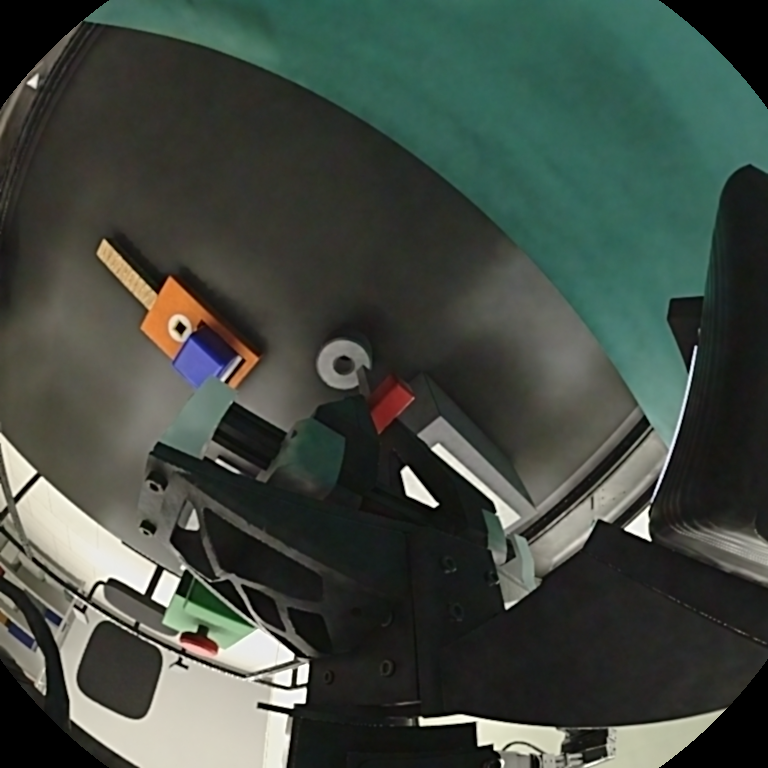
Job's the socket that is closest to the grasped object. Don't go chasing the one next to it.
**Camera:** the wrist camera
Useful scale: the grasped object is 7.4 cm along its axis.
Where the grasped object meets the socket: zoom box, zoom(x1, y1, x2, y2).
zoom(320, 310, 420, 410)
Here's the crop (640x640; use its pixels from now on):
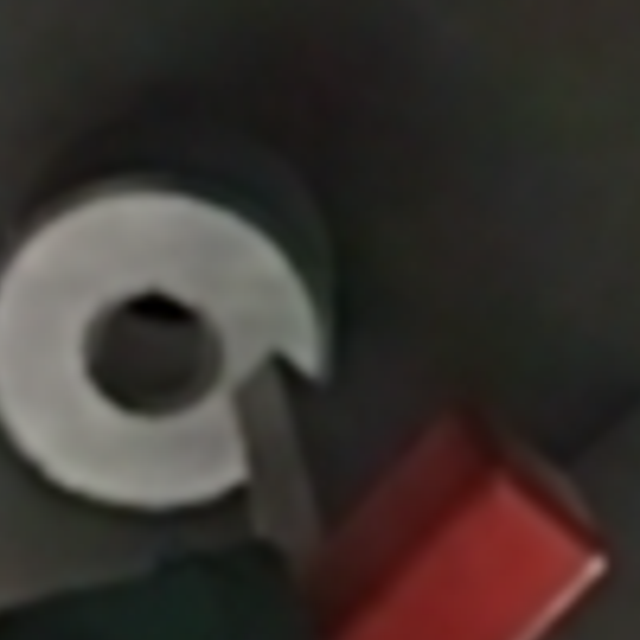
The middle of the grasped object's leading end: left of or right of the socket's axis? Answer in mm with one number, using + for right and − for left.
+15
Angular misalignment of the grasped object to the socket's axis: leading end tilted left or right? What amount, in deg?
Left, 6°
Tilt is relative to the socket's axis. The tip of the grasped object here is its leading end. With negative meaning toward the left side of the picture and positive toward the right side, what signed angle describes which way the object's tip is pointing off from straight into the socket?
-6°
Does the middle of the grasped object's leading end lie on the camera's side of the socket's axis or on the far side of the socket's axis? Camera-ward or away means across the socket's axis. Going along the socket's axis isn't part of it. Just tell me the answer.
Camera's side
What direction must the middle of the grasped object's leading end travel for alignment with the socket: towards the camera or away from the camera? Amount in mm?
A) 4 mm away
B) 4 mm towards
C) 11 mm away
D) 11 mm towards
A
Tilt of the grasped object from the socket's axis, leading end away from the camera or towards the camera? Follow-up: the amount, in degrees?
Away, 3°
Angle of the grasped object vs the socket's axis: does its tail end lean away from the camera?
No
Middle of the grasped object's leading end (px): [276, 391]
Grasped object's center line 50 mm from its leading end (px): [328, 583]
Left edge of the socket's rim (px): [84, 345]
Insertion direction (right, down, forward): [-0.05, -0.42, 0.91]
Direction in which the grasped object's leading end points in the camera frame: [-0.15, -0.38, 0.91]
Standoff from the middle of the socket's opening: 19 mm
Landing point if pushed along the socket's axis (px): [278, 332]
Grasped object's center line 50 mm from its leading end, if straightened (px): [269, 604]
